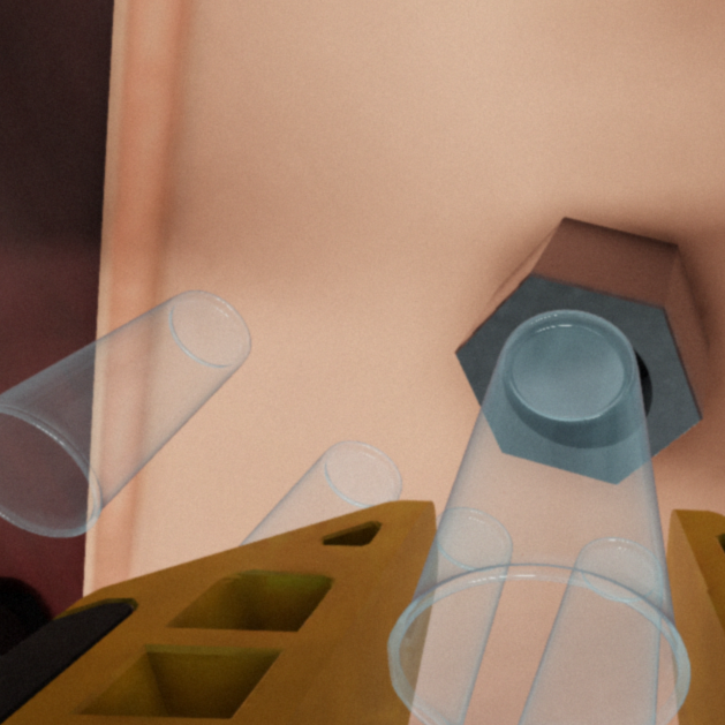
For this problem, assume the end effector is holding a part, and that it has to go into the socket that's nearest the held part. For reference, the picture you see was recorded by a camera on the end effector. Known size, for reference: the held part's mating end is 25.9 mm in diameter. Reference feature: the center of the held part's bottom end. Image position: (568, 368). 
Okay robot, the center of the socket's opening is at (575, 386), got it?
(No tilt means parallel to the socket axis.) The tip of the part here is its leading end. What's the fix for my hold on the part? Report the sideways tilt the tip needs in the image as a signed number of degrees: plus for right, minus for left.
9.5°
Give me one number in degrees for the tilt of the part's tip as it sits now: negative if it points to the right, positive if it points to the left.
+9.5°
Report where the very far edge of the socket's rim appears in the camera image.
(554, 442)
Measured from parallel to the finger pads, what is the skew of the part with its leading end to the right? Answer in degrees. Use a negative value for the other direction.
1.8
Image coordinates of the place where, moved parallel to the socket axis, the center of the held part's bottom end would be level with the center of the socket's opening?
(581, 336)
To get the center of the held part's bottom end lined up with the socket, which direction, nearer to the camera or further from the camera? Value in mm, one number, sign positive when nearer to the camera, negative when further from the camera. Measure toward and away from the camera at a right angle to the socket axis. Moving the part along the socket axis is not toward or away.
-10.9
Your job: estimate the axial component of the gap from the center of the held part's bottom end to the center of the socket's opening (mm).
10.5 mm
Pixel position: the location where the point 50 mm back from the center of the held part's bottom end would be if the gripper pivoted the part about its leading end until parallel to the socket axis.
(468, 617)
